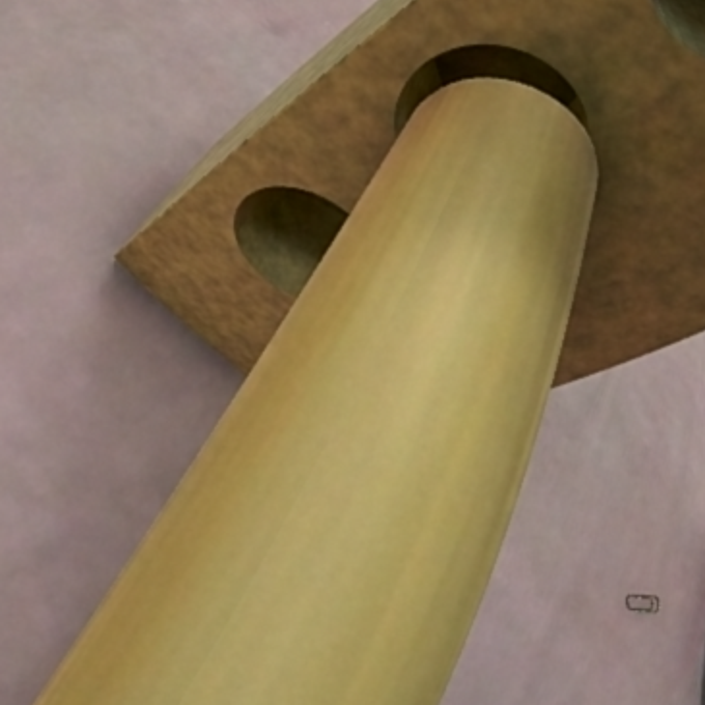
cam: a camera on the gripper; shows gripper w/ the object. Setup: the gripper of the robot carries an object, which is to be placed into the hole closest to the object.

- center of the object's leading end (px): (501, 159)
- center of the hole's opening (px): (489, 136)
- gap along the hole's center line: 4 mm
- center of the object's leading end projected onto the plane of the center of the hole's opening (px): (504, 144)
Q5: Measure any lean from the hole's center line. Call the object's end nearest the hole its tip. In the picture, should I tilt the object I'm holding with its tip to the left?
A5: Yes
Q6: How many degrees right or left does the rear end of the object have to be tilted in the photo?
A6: 5° right.
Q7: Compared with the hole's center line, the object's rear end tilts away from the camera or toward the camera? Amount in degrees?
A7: 6° away
